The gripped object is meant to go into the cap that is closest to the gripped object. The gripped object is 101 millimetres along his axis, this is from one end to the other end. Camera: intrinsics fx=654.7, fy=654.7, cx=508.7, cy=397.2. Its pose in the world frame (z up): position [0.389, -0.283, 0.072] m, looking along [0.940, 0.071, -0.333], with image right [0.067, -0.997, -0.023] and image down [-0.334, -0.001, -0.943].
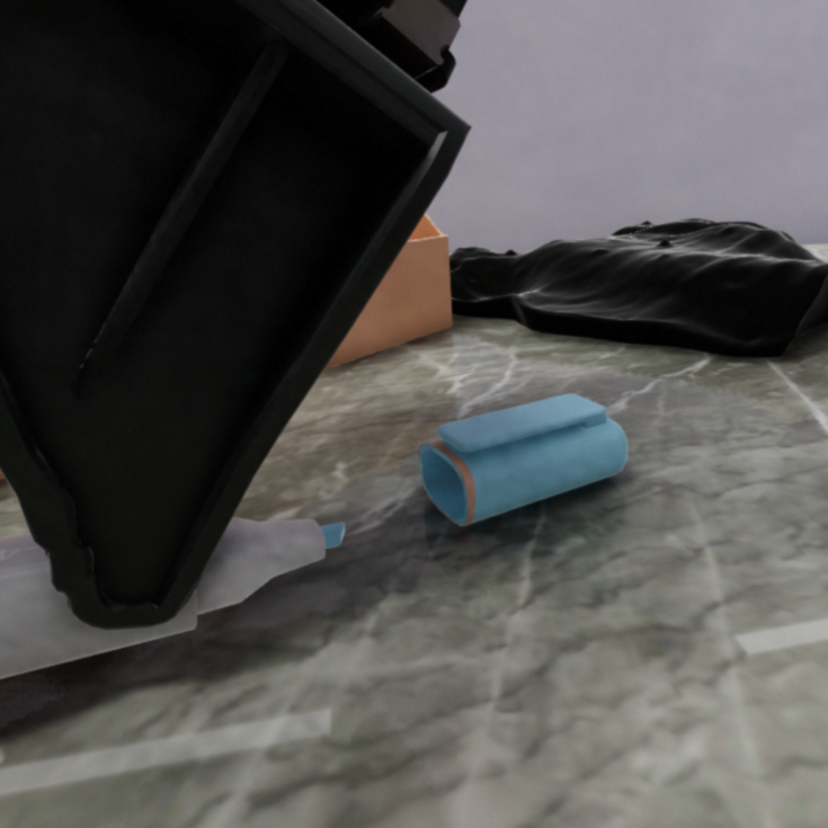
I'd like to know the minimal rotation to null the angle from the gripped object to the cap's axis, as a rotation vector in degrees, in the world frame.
[-6, -5, -3]

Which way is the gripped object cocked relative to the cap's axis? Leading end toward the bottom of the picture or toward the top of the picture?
Down

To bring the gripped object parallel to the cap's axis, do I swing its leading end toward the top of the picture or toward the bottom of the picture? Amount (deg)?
5 degrees up
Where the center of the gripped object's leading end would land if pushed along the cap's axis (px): x=461, y=494
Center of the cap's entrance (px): x=442, y=483
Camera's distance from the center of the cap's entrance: 14.4 cm
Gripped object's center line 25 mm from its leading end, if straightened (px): x=203, y=574
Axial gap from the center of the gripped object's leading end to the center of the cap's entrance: 24.1 mm
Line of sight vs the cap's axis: 68 degrees

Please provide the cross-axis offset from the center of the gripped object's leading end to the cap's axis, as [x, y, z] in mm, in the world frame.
[7.3, 5.3, -1.2]

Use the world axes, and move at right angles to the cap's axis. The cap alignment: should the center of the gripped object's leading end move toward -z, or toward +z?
-z
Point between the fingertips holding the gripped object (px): x=28, y=572
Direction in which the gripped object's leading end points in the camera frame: [0.82, -0.08, 0.57]
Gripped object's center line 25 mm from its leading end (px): x=202, y=559

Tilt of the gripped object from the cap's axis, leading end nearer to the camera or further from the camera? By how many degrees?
6 degrees further

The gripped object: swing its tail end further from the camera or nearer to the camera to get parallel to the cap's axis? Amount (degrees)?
6 degrees further
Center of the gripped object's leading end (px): x=347, y=529

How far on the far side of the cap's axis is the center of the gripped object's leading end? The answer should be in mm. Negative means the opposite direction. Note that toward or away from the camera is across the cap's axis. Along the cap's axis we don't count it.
-8.4

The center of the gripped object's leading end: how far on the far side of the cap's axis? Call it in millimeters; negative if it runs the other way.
-8.4
